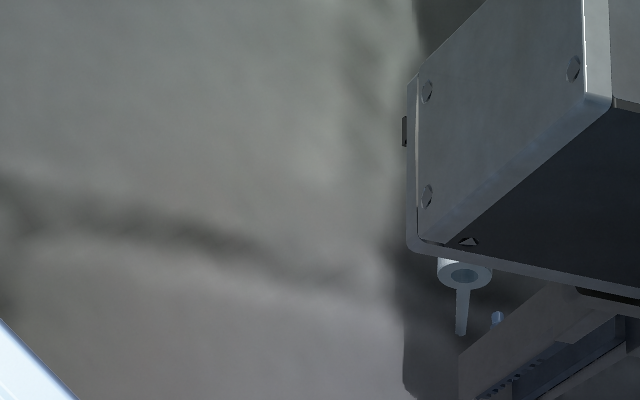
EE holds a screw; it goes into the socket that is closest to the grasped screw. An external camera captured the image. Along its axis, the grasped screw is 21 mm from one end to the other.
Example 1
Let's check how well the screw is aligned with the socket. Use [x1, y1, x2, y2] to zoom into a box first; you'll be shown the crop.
[430, 220, 580, 370]
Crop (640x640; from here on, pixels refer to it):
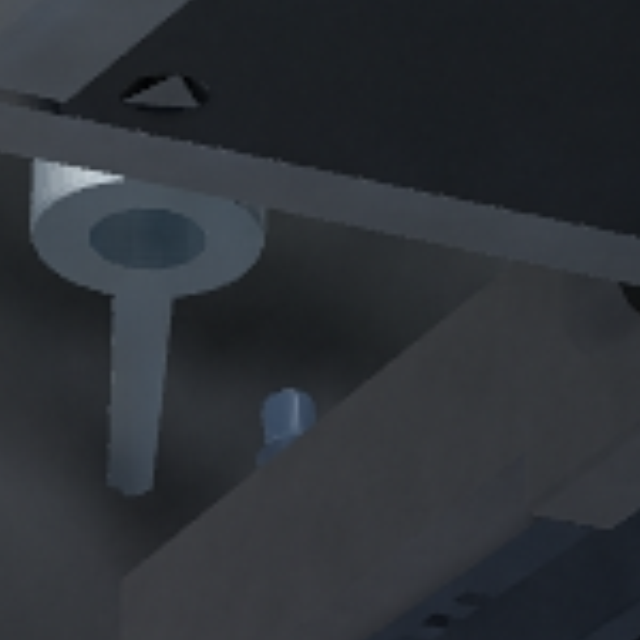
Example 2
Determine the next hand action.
Tilt the screw's back end 5.4° to the left and 9.2° away from the viewer, pivoting on its leading end. Move the screw 9.2 mm to the left and 2.3 mm toward the viewer. Then push it straight in.
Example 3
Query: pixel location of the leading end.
x=286, y=389
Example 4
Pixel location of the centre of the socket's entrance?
x=147, y=239
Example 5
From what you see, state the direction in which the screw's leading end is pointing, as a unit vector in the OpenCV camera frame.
[-0.03, -0.74, 0.67]
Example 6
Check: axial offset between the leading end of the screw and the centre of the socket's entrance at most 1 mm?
No
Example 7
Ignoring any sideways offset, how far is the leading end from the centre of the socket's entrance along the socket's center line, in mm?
9.6 mm
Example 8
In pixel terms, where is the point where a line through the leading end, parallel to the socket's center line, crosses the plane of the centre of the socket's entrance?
x=289, y=261
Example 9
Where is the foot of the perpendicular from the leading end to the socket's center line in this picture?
x=143, y=366
